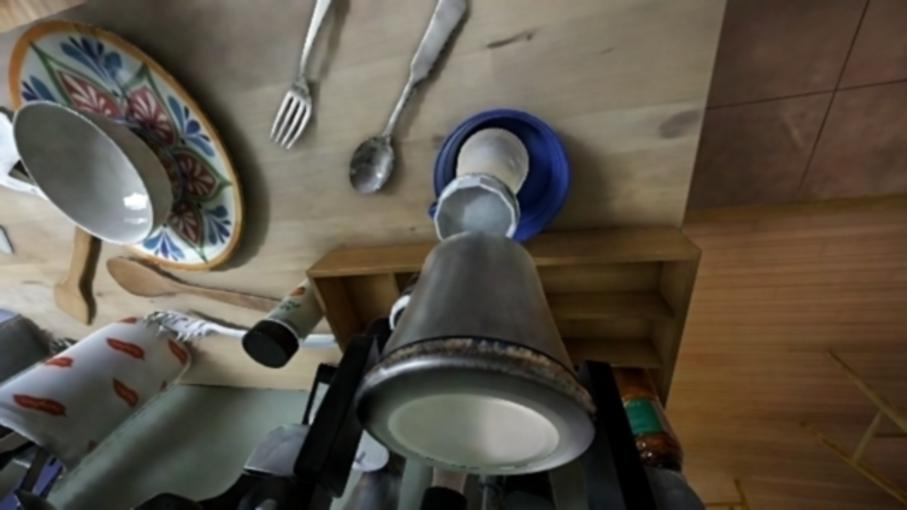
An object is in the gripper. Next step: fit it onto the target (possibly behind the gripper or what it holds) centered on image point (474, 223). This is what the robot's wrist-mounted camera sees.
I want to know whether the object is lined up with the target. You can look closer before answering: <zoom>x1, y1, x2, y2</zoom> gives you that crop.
<zoom>270, 150, 630, 510</zoom>
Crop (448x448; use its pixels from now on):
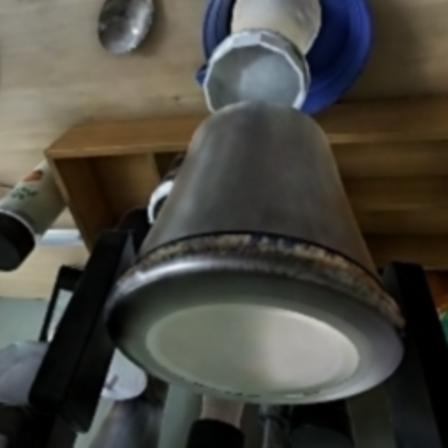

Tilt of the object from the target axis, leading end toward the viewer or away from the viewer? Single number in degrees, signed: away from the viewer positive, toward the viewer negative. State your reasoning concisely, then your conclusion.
Leading end at (259, 158)
50 mm back along its center line: (252, 297)
If it were straight, that would be at (235, 275)
The difference has a component of 19.6 px away from the viewer
At about 2.84 px/mm, that's 19.6 / 2.84 = 6.9 mm
Its tail end leans asin(6.9 / 50) = 8° that way, so its leading end points toward the viewer
=> -8

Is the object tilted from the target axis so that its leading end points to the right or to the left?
Left

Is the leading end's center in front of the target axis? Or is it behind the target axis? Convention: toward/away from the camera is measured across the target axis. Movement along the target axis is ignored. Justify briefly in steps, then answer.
Leading end at (259, 158), target at (253, 91)
Gap along the axis ≈ 39.7 mm
Pushed straight on, it lands at (269, 109)
Its miss has a component of 13.3 px away from the viewer
Scale that way ≈ 2.12 px/mm
Offset = 13.3 / 2.12 = 6.3 mm
=> Behind

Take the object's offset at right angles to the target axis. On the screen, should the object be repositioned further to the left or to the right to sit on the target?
It should be repositioned further to the left.

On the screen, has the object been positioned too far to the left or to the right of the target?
It has been positioned too far to the right.
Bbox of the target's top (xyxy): [203, 40, 305, 136]
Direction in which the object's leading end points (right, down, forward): [0.10, -0.61, 0.79]
